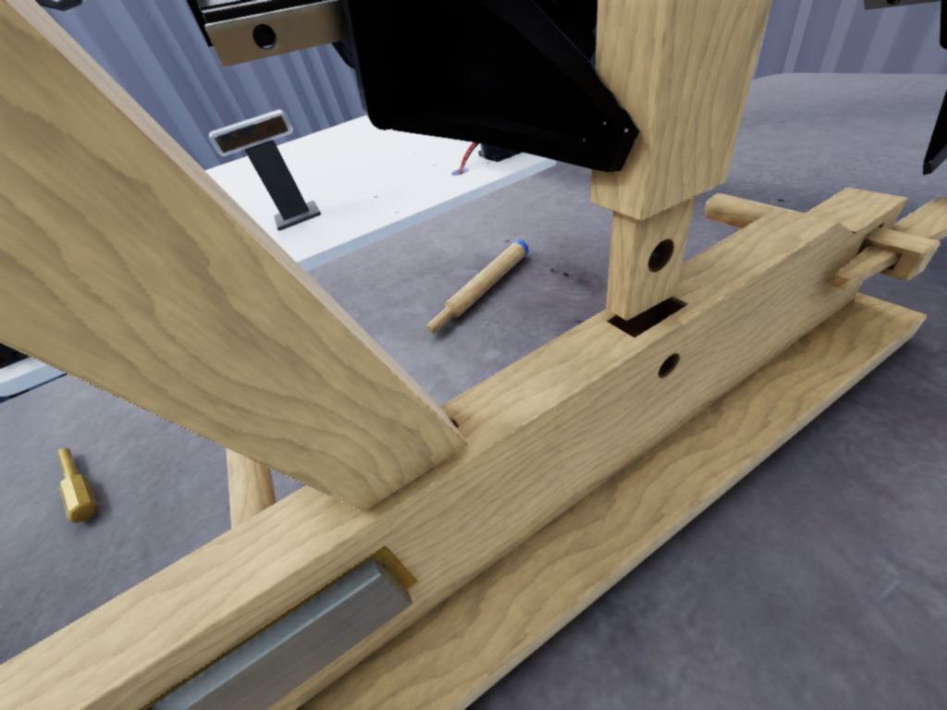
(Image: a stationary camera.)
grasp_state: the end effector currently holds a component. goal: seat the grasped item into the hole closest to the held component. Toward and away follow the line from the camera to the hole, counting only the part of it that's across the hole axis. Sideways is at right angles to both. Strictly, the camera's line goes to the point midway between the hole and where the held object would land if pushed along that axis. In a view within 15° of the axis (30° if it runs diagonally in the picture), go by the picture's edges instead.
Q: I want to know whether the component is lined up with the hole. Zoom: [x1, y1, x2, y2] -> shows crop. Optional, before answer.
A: [510, 0, 870, 360]
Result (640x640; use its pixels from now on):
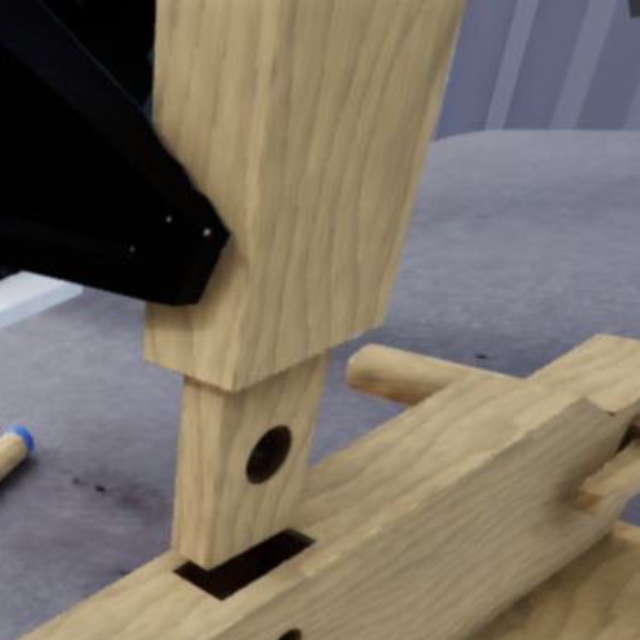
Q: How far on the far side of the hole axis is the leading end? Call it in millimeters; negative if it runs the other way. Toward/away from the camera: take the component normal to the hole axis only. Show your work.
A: Leading end at (231, 538), hole at (244, 555)
Gap along the axis ≈ 2.3 mm
Pushed straight in, it lands at (230, 548)
Its miss has a component of 6.5 px to the far side
Scale that way ≈ 3.3 px/mm
Offset = 6.5 / 3.3 = 2.0 mm
So: 2.0
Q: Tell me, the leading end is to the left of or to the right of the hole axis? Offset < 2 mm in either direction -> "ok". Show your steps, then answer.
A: Leading end at (231, 538), hole at (244, 555)
Gap along the axis ≈ 2.3 mm
Pushed straight in, it lands at (230, 548)
Its miss has a component of 14.3 px left
Scale that way ≈ 5.81 px/mm
Offset = 14.3 / 5.81 = 2.5 mm
So: left
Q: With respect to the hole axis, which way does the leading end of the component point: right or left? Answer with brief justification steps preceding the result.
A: Leading end at (231, 538)
50 mm back along its center line: (275, 241)
If it were straight, that would be at (258, 245)
The difference has a component of 16.2 px right
At about 8.02 px/mm, that's 16.2 / 8.02 = 2.0 mm
Its rear end leans asin(2.0 / 50) = 2° that way, so its leading end points left
So: left
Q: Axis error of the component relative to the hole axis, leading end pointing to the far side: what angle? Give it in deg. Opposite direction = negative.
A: -1
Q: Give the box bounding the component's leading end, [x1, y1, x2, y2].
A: [166, 505, 296, 575]
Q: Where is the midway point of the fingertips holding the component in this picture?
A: (298, 253)
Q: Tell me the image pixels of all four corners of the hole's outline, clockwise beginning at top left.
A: (174, 570), (264, 516), (315, 540), (222, 599)
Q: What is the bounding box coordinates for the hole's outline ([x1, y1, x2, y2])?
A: [174, 516, 315, 599]
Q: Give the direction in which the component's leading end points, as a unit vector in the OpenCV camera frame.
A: [0.16, 0.73, 0.66]
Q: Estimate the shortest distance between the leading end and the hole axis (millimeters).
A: 3.2 mm
